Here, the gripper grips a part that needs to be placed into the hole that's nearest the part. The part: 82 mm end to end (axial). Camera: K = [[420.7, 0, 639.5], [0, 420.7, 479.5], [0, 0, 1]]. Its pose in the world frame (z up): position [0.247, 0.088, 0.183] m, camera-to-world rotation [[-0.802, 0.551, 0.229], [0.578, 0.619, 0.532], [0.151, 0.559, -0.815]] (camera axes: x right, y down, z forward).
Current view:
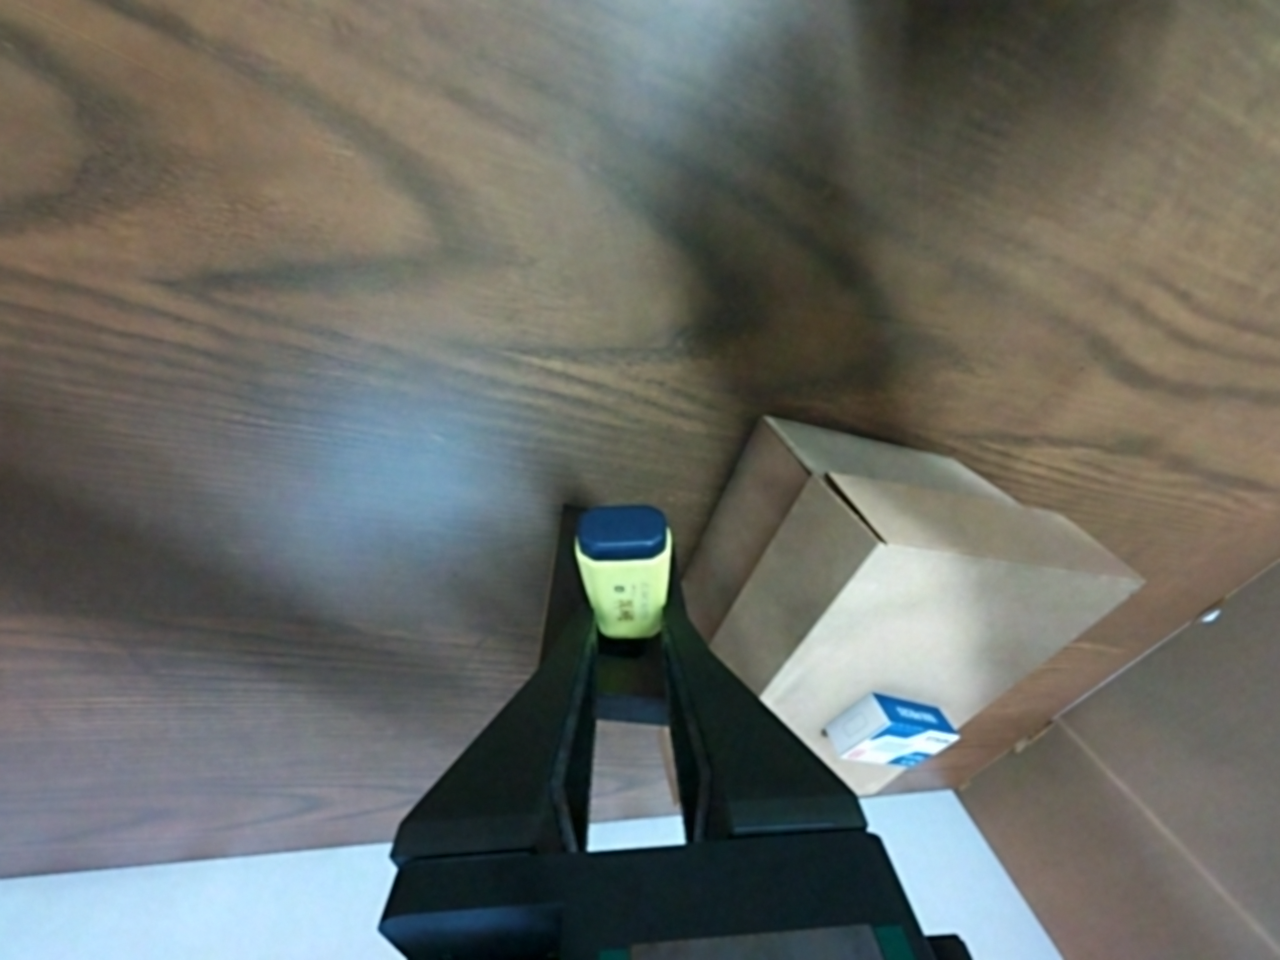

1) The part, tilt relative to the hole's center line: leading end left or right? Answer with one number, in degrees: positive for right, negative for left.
+7.3
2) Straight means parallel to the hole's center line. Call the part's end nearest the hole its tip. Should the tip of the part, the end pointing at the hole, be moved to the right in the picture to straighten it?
No
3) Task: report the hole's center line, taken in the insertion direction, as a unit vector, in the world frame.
[0.80, 0.60, 0.00]
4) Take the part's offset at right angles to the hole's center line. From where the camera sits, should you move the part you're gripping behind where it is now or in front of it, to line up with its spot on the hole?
In front
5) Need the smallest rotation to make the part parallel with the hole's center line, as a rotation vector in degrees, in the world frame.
[14, -19, -20]
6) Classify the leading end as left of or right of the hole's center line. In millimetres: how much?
Right, 2.7 mm
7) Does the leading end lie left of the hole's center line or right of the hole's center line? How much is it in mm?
Right, 2.7 mm
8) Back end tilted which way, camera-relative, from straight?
Toward the camera.
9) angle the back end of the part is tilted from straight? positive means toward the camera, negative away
+30.2°
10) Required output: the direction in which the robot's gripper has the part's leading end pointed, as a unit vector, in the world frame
[0.48, 0.78, -0.39]
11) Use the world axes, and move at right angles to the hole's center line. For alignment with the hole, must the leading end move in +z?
Yes
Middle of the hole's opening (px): (614, 638)
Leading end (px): (630, 619)
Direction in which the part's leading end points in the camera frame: [0.00, 0.53, 0.85]
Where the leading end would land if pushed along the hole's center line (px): (622, 637)
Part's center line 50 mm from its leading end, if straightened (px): (674, 519)
